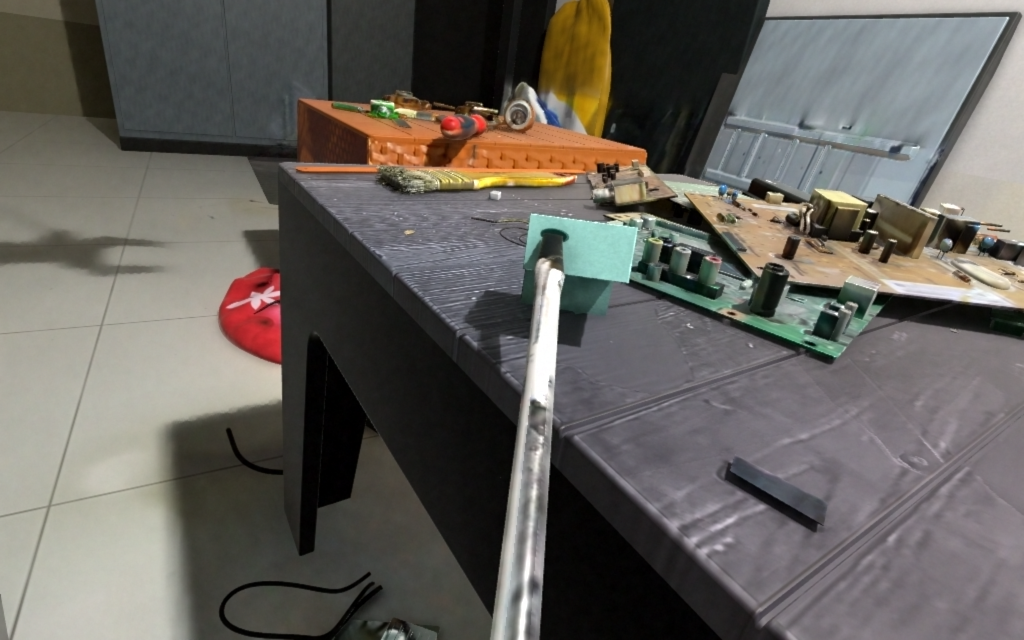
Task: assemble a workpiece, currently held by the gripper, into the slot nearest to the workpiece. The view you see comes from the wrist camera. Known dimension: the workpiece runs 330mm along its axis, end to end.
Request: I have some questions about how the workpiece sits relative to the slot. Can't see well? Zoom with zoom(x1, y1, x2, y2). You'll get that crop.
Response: zoom(510, 190, 610, 290)
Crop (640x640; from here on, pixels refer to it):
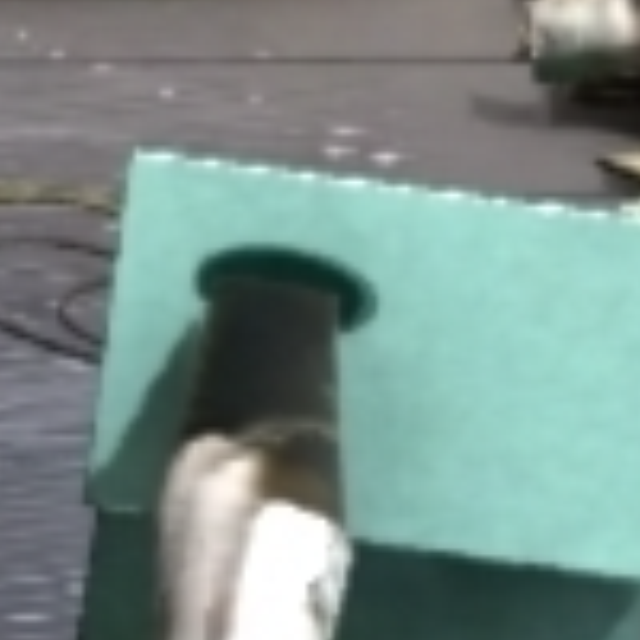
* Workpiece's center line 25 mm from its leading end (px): (250, 549)
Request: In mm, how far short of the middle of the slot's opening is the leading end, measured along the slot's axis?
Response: Unclear when looking along the axis: roughly 0 to 15 mm. A side view would settle it.
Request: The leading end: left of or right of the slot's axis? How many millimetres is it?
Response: Left, 1 mm
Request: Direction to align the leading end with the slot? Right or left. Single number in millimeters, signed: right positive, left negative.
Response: 1
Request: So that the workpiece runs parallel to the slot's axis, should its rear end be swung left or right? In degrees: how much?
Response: Right, 3°
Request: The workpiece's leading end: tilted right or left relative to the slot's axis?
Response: Right
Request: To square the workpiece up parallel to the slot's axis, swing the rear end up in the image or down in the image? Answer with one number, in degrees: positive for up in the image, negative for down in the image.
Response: 28
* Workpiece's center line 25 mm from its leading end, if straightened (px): (280, 288)
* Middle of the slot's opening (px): (285, 290)
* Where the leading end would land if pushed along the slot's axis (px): (274, 287)
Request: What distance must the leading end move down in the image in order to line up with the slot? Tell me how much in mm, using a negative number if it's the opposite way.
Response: 0
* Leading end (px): (274, 287)
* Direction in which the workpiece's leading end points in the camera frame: [0.11, -0.61, 0.79]
